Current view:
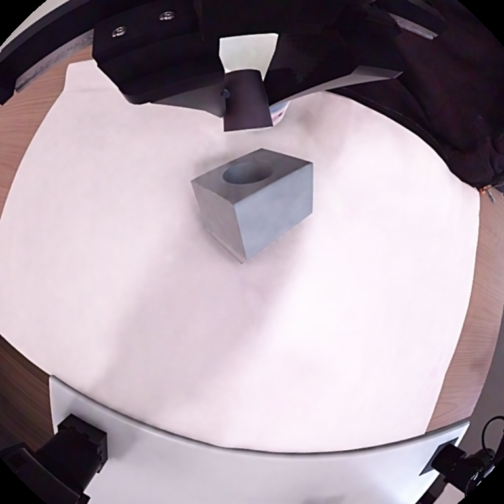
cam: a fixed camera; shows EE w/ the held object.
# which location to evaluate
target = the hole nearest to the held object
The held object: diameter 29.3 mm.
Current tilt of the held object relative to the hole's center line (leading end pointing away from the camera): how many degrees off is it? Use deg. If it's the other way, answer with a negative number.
-12
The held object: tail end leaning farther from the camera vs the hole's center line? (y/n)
Yes
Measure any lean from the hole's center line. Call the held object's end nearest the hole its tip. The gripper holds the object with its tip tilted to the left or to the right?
The tip is tilted to the left.
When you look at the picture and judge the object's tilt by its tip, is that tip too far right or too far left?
The tip is too far left.
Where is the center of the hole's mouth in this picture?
(248, 171)
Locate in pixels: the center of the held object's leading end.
(248, 128)
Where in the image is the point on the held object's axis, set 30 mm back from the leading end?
(242, 80)
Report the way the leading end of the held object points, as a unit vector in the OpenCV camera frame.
[0.11, 0.83, 0.55]
